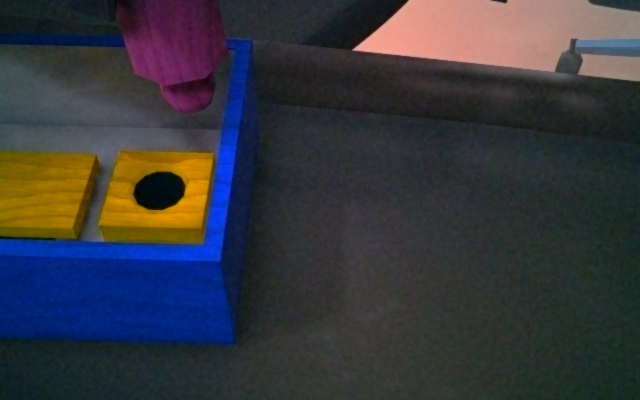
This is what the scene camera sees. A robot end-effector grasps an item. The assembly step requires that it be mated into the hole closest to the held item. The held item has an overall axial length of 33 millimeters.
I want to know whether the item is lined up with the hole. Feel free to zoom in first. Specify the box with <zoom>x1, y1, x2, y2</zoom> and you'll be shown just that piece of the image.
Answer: <zoom>40, 0, 380, 340</zoom>
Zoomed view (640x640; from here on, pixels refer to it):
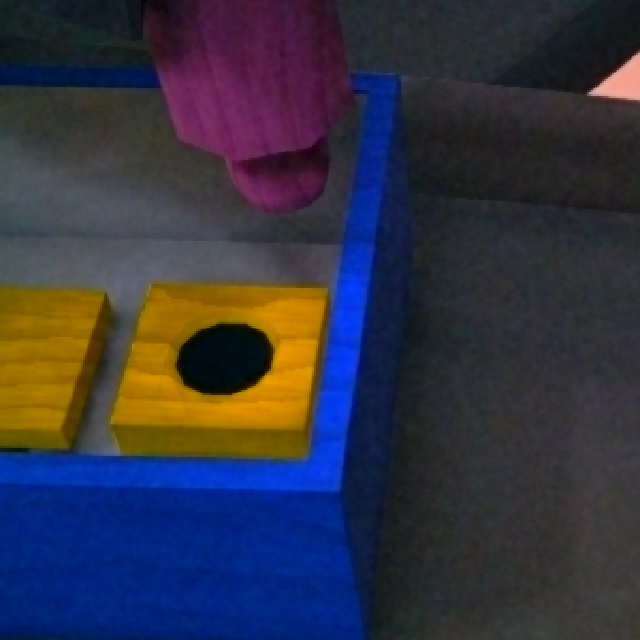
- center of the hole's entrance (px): [223, 352]
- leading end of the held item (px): [287, 189]
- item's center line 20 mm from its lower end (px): [244, 23]
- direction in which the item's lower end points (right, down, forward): [0.06, 0.66, 0.75]
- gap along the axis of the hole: 24 mm
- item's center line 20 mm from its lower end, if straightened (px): [258, 26]
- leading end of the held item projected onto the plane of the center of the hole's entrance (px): [313, 345]
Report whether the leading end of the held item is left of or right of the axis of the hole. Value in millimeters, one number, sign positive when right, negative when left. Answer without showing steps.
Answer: 10
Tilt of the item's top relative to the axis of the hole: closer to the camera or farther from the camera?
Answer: farther
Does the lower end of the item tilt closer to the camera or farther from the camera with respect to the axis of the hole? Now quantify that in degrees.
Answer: closer, 3 degrees
